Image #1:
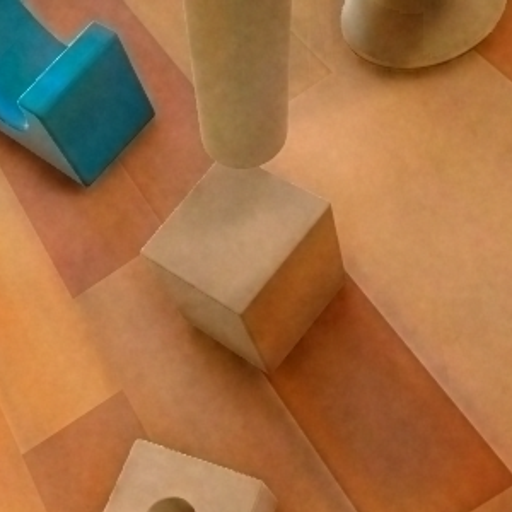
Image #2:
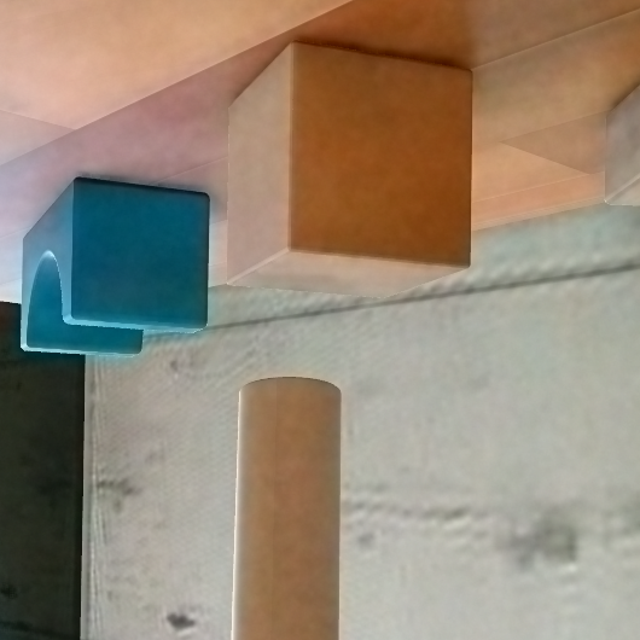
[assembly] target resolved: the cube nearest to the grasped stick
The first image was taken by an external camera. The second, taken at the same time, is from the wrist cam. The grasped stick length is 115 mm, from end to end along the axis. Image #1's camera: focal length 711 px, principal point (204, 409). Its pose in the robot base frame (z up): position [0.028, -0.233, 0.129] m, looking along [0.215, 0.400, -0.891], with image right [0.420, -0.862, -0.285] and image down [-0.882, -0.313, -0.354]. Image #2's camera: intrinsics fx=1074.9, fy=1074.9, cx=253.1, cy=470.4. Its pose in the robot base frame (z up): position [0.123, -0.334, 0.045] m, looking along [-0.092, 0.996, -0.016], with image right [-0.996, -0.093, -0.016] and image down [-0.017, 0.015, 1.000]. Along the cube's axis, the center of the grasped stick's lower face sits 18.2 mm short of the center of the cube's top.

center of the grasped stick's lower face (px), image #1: (244, 133)
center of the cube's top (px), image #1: (231, 227)
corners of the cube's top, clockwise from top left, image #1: (224, 148), (332, 201), (239, 315), (137, 251)
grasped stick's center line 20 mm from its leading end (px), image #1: (237, 45)
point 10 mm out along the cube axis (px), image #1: (218, 196)
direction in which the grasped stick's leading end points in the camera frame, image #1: [0.11, 0.30, 0.95]
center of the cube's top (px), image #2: (342, 277)
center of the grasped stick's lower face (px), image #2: (290, 390)
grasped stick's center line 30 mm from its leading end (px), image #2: (288, 589)
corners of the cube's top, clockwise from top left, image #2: (224, 285), (289, 250), (473, 268), (385, 299)
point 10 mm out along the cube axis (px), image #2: (341, 341)
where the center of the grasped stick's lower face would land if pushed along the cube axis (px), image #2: (292, 270)
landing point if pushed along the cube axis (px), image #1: (265, 196)

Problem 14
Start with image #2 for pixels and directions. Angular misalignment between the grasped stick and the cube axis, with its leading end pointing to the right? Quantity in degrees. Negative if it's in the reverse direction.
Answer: -1

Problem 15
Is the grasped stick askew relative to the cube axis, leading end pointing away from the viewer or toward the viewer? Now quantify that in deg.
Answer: away, 11 degrees

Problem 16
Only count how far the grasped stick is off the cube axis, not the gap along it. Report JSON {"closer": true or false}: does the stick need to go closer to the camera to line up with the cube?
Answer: {"closer": false}

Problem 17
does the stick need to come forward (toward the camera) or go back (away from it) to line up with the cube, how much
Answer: back, 5.0 mm

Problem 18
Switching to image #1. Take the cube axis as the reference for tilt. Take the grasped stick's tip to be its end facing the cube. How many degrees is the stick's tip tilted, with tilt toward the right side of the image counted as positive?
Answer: -9°

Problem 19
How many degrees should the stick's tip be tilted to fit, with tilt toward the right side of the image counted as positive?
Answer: 9°
